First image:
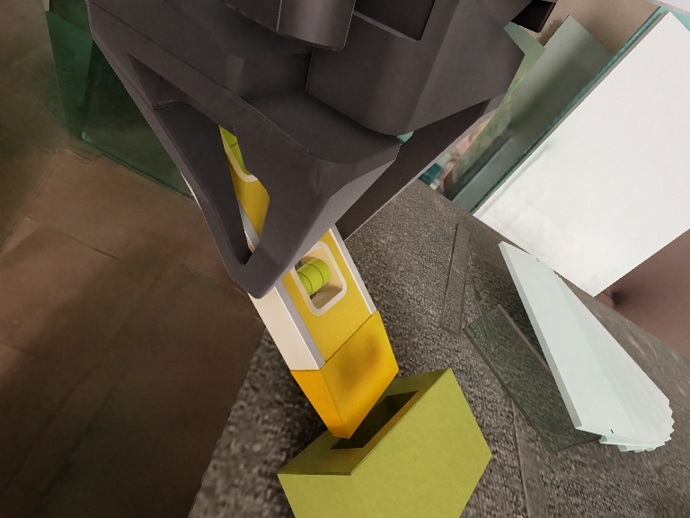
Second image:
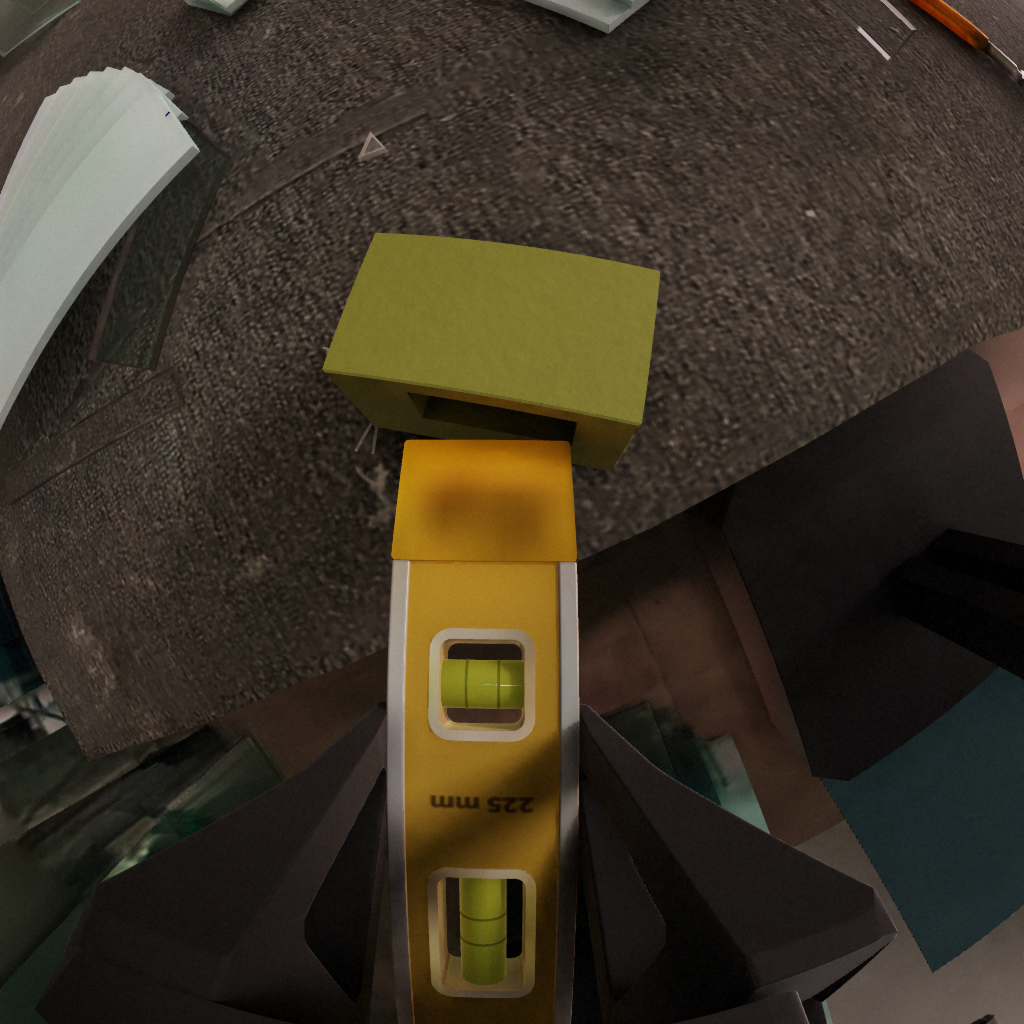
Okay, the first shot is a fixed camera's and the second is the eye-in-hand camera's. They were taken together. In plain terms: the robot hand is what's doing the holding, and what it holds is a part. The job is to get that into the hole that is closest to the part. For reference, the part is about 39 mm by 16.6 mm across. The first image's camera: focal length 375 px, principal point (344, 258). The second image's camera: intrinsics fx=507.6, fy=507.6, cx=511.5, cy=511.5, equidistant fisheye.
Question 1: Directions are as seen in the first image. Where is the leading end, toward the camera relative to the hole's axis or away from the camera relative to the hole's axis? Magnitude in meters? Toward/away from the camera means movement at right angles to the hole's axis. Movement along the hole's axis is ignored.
Toward, 0.0002 m
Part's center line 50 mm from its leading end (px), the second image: (483, 659)
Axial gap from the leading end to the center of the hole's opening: 0.0071 m
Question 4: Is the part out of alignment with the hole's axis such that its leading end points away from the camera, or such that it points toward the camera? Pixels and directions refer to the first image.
Away
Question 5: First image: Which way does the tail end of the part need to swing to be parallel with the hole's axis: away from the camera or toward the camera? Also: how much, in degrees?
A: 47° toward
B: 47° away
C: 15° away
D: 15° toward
C
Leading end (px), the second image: (487, 446)
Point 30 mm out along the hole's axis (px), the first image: (345, 348)
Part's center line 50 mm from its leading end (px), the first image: (312, 293)
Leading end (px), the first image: (369, 401)
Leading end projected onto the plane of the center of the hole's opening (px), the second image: (493, 419)
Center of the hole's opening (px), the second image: (493, 419)
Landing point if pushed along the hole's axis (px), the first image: (376, 418)
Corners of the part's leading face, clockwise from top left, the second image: (404, 439), (569, 440), (565, 454), (410, 453)
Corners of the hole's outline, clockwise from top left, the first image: (329, 449), (387, 395), (418, 390), (362, 447)
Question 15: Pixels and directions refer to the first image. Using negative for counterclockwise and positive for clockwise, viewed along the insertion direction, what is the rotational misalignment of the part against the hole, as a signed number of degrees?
+3°
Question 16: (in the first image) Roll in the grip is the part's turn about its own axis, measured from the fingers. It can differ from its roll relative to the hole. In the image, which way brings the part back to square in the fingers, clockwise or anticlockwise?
clockwise
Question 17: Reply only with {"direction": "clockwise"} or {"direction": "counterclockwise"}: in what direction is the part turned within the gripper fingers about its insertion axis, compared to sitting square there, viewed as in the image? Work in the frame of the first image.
{"direction": "counterclockwise"}
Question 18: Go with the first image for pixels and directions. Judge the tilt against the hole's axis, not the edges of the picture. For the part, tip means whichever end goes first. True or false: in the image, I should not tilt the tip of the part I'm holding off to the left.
False
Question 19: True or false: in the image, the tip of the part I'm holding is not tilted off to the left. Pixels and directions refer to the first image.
True
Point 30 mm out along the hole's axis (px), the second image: (465, 538)
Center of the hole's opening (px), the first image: (376, 418)
